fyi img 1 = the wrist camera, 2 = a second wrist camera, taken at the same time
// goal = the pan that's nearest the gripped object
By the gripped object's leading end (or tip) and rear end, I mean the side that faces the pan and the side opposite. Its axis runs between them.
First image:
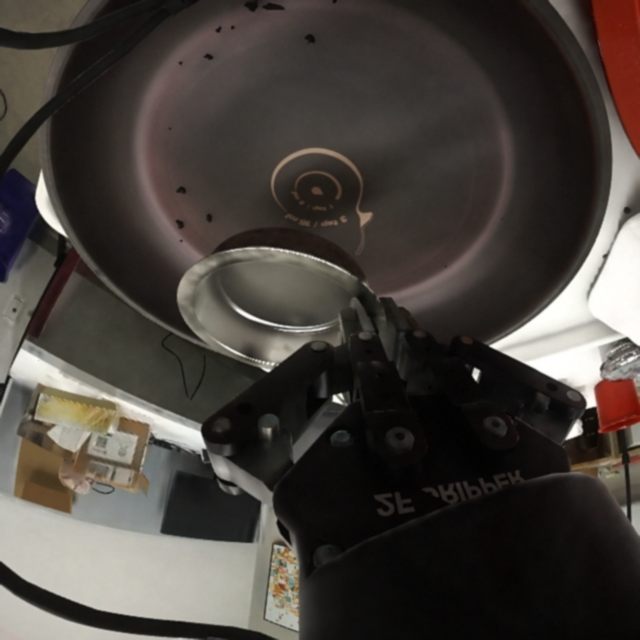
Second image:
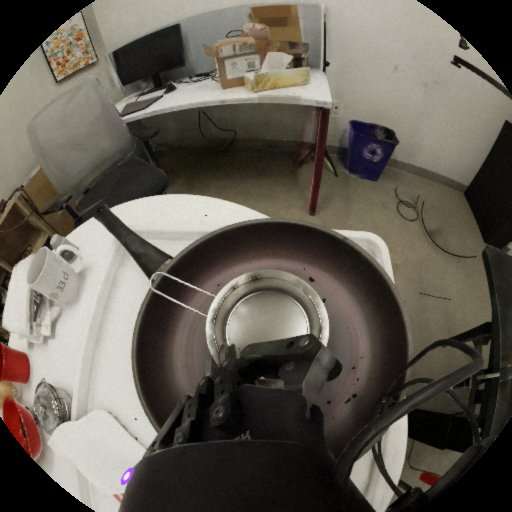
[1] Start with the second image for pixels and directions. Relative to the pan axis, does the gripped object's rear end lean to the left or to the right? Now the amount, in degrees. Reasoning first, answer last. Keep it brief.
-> Leading end at (267, 330)
20 mm back along its center line: (267, 327)
If it were straight, that would be at (266, 326)
The difference has a component of 0.8 px to the right
At about 1.22 px/mm, that's 0.8 / 1.22 = 0.7 mm
Its rear end leans asin(0.7 / 20) = 2° that way, so its leading end points to the left
=> Right, 2 degrees
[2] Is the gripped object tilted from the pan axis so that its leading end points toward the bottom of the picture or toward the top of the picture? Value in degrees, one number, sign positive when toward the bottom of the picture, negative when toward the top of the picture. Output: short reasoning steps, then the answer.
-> Leading end at (267, 330)
20 mm back along its center line: (267, 327)
If it were straight, that would be at (266, 326)
The difference has a component of 1.0 px toward the bottom of the picture
At about 1.18 px/mm, that's 1.0 / 1.18 = 0.8 mm
Its rear end leans asin(0.8 / 20) = 2° that way, so its leading end points toward the top of the picture
=> -2
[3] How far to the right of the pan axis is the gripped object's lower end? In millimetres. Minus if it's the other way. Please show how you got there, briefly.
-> Leading end at (267, 330), pan at (270, 347)
Gap along the axis ≈ 11.0 mm
Pushed straight in, it lands at (268, 332)
Its miss has a component of 1.8 px to the left
Scale that way ≈ 1.05 px/mm
Offset = 1.8 / 1.05 = 1.7 mm
=> -1.7
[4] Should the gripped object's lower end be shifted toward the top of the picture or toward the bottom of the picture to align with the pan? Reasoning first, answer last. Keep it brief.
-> Leading end at (267, 330), pan at (270, 347)
Gap along the axis ≈ 11.0 mm
Pushed straight in, it lands at (268, 332)
Its miss has a component of 14.7 px toward the top of the picture
Scale that way ≈ 1.01 px/mm
Offset = 14.7 / 1.01 = 14.6 mm
=> Down
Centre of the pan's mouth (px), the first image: (304, 256)
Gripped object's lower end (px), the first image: (286, 286)
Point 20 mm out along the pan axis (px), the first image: (299, 287)
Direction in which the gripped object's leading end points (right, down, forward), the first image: [0.10, -0.82, 0.57]
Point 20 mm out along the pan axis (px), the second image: (269, 345)
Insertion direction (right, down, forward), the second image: [0.09, 0.50, 0.86]
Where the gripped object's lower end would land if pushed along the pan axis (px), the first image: (289, 270)
